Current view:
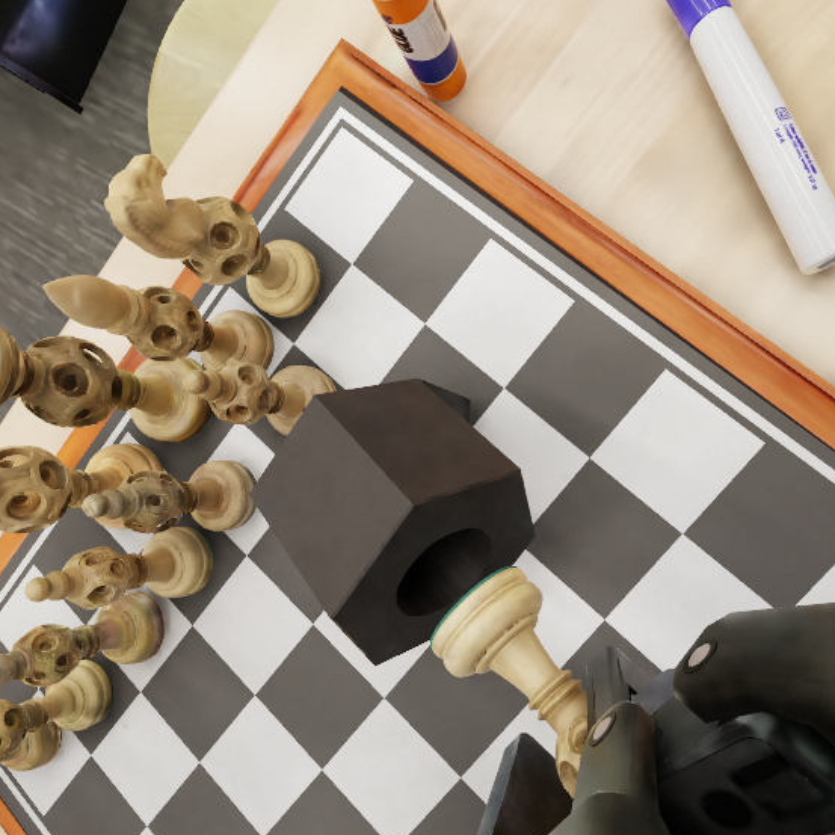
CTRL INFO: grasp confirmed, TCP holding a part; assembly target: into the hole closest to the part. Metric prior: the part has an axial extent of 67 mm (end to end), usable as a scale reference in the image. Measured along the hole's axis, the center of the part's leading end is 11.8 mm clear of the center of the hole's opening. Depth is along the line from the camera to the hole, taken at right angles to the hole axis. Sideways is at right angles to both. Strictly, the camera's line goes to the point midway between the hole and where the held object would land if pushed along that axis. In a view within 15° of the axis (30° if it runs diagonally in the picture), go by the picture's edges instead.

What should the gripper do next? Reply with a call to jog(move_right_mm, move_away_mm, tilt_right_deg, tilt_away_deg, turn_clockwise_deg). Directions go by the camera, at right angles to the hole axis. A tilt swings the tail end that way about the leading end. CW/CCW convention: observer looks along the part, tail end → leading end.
jog(0.1, 0.7, 0, -9, 0)
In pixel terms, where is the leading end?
[474, 605]
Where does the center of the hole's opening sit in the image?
[446, 572]
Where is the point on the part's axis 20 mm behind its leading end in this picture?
[534, 674]
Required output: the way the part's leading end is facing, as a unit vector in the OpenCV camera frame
[-0.64, -0.62, 0.46]
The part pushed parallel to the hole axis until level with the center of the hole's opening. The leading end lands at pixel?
[445, 571]
